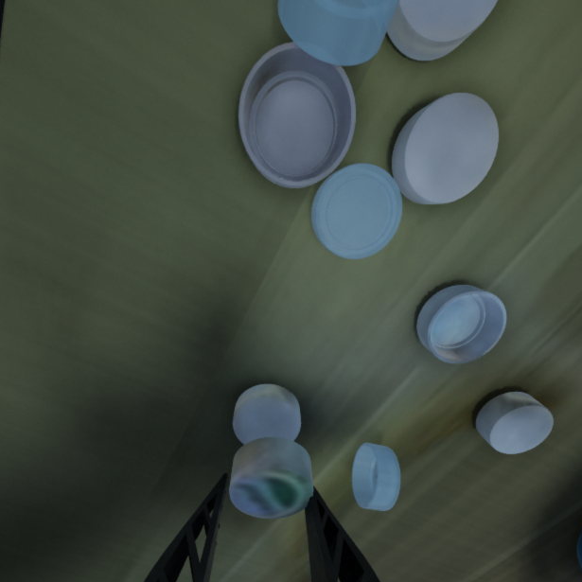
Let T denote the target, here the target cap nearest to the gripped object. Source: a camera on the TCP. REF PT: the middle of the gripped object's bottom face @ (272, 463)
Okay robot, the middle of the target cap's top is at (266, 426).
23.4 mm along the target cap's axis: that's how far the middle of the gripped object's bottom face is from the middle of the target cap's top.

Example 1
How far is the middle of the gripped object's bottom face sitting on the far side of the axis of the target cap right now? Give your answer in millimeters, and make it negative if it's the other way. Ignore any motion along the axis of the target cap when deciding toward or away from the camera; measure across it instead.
0.2

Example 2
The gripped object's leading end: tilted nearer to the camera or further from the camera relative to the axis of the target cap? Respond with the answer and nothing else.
Nearer

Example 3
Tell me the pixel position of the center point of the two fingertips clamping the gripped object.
(266, 479)

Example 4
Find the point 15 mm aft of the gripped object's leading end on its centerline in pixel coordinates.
(271, 496)

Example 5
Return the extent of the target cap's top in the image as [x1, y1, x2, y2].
[232, 398, 301, 452]

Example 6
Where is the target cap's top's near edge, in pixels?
(267, 398)

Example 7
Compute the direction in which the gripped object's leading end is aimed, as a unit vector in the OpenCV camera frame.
[-0.03, -0.51, 0.86]

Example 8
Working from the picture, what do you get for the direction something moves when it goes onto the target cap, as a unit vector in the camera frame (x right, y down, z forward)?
[-0.03, -0.42, 0.91]

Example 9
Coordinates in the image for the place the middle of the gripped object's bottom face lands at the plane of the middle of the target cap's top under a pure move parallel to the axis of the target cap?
(272, 427)

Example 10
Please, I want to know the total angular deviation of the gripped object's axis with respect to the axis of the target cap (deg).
6 degrees
